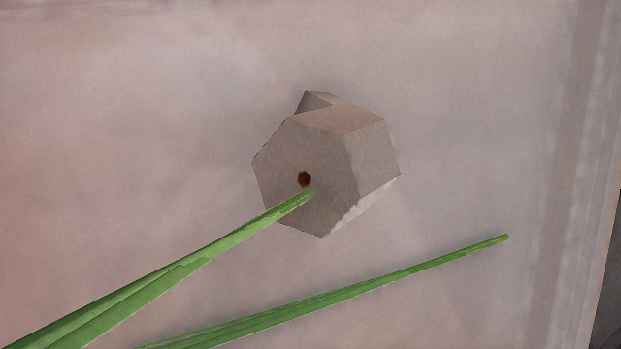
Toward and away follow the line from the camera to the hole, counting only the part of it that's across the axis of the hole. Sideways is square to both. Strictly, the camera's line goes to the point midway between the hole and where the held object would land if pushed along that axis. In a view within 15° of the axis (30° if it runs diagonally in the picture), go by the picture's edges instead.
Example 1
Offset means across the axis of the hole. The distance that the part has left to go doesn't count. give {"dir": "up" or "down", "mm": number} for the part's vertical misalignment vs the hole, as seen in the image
{"dir": "down", "mm": 4.4}
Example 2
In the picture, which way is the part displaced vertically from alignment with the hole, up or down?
Down
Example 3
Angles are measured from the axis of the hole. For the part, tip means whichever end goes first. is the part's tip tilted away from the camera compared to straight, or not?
yes
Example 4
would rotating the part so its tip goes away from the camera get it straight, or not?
no
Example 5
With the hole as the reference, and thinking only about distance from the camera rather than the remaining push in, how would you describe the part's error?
Closer to the camera than the target
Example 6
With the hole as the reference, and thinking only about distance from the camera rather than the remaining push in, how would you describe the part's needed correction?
Further from the camera
